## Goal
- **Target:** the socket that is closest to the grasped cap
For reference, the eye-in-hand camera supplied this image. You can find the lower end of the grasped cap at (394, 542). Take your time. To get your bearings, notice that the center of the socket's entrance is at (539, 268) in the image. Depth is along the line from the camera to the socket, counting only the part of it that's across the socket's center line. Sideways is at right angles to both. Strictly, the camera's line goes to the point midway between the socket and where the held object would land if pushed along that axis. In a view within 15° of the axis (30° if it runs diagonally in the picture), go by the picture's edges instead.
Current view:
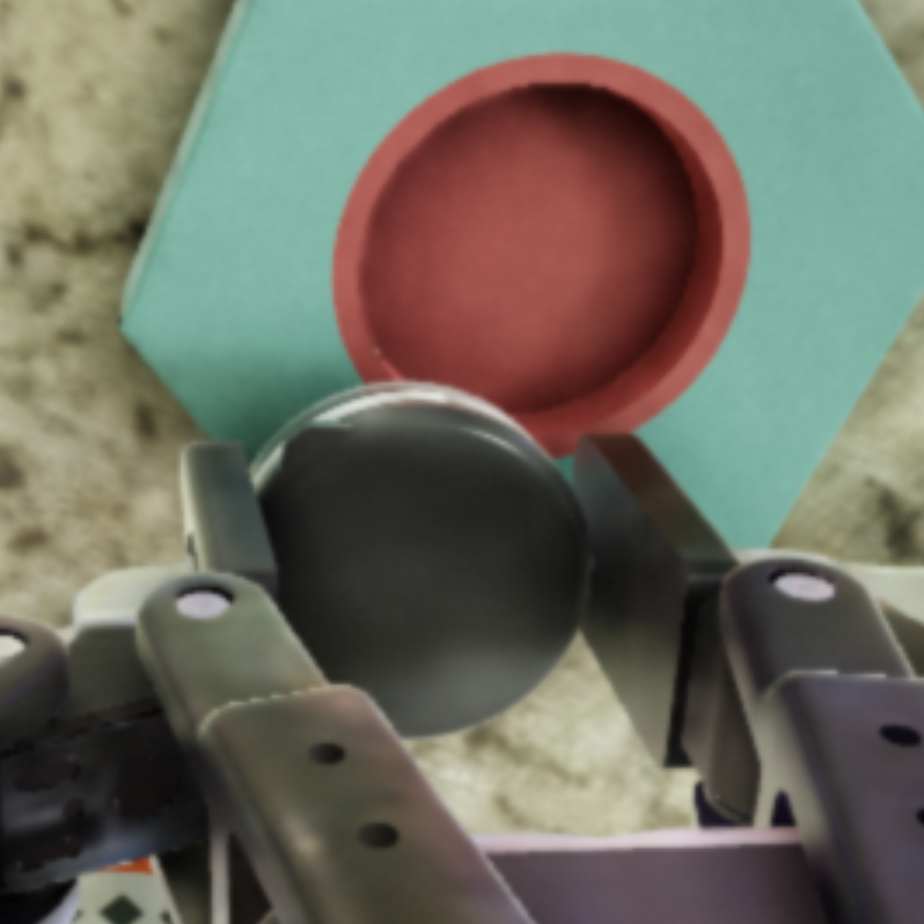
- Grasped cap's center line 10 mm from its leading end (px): (408, 570)
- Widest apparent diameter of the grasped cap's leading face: 336 px
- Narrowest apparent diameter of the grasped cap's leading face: 310 px
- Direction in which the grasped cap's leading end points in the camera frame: [0.02, -0.29, 0.96]
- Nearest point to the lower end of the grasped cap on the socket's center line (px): (559, 287)
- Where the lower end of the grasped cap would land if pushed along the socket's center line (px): (384, 512)
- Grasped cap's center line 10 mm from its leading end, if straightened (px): (407, 578)
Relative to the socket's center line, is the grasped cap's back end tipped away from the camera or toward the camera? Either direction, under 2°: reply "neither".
Toward
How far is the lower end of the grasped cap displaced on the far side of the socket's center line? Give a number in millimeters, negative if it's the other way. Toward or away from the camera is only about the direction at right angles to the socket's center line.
17.4
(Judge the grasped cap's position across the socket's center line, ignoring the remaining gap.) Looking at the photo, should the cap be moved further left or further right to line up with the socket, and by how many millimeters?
Further right, 30.8 mm
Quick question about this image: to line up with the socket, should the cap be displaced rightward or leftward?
It should be displaced rightward.
